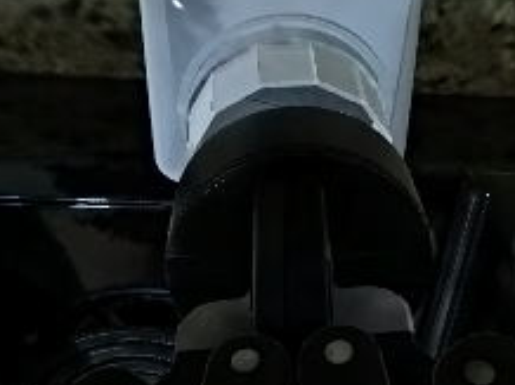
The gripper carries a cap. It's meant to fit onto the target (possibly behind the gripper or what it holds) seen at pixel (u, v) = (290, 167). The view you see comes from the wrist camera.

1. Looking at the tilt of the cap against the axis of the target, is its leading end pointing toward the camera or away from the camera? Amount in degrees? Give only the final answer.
7° away
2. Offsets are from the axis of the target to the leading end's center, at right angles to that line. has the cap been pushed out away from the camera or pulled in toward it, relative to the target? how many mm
pushed out away from the camera, 5 mm
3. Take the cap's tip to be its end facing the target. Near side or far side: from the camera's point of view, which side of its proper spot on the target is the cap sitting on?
Far side
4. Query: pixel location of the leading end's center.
[295, 212]
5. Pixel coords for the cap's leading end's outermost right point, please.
[416, 200]
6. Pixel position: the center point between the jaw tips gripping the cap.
[294, 220]
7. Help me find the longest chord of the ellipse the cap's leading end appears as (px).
241
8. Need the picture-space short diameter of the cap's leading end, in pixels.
202
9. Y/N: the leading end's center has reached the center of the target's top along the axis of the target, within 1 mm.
No
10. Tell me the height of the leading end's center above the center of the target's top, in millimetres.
10
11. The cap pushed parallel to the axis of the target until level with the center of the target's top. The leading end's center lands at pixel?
[292, 184]
